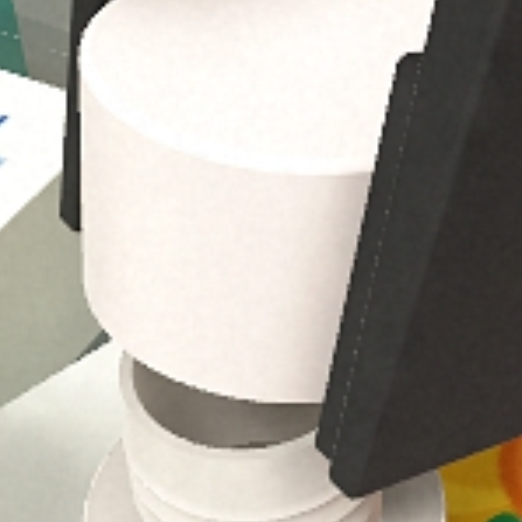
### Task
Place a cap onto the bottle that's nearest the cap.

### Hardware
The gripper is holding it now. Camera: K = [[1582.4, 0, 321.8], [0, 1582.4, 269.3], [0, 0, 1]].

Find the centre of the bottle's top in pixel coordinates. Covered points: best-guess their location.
(247, 360)
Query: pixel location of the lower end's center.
(281, 275)
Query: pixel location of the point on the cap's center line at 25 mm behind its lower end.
(296, 62)
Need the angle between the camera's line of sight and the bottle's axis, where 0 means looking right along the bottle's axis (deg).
44 deg
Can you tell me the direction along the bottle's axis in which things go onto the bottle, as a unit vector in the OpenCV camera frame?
[0.04, 0.73, 0.68]
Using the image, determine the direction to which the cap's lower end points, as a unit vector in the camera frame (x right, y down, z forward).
[-0.07, 0.80, 0.59]
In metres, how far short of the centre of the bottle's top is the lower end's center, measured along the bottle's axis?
0.004 m
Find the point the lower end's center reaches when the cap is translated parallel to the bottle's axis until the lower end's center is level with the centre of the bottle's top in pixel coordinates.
(283, 302)
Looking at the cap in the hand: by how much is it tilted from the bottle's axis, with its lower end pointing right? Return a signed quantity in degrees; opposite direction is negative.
-7
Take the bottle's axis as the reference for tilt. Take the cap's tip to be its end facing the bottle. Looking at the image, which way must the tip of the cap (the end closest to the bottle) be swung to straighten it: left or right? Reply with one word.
right
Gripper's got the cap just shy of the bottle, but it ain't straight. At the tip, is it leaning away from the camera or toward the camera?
Toward
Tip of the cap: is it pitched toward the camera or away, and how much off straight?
Toward, 6°
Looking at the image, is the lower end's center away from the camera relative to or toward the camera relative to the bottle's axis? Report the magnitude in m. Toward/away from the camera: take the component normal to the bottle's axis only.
Away, 0.008 m
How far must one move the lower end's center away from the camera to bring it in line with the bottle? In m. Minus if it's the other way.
-0.008
